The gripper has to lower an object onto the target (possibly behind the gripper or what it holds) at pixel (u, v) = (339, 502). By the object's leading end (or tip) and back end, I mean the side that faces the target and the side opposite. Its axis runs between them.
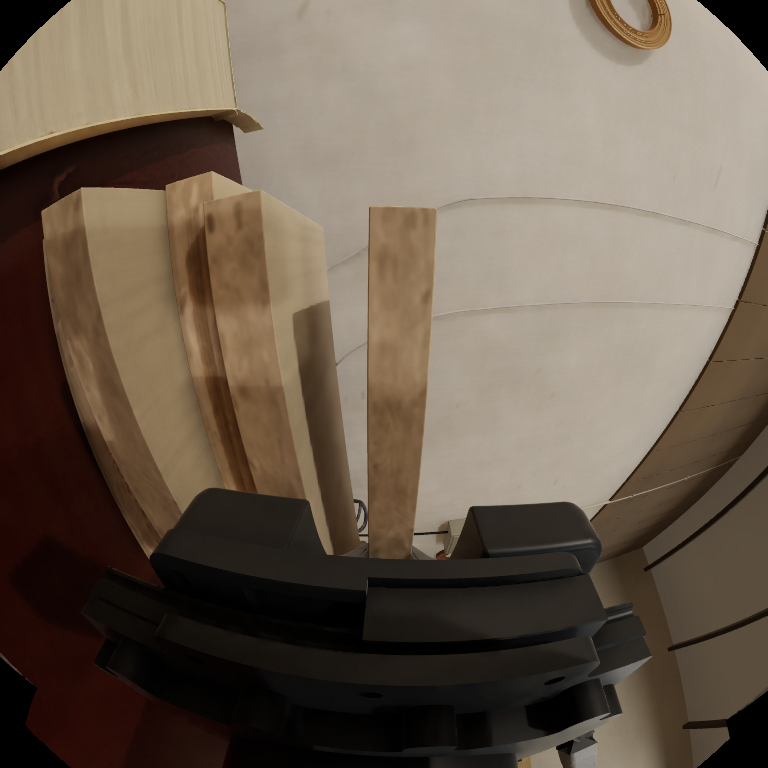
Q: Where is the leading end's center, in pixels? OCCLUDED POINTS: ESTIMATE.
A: (378,499)

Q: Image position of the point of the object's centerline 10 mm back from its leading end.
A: (396,500)

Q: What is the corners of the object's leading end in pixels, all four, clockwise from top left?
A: (368,205), (389,229), (381,568), (371,677)

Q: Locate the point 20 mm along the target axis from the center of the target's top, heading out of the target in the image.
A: (377,500)

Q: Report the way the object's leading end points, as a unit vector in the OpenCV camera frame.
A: [-1.00, -0.04, 0.05]

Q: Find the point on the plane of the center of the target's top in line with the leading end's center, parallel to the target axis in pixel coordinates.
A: (342,501)

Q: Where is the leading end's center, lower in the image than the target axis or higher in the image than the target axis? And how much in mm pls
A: 0.5 mm higher

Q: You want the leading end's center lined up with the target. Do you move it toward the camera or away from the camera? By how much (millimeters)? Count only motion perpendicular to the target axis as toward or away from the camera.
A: Unclear from this view: somewhere between 12.0 mm toward and 4.0 mm away. I'd look again from closer, or from another side.

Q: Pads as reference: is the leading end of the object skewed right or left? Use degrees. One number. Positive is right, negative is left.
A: -89

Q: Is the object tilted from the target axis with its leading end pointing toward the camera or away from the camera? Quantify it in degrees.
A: 1° away
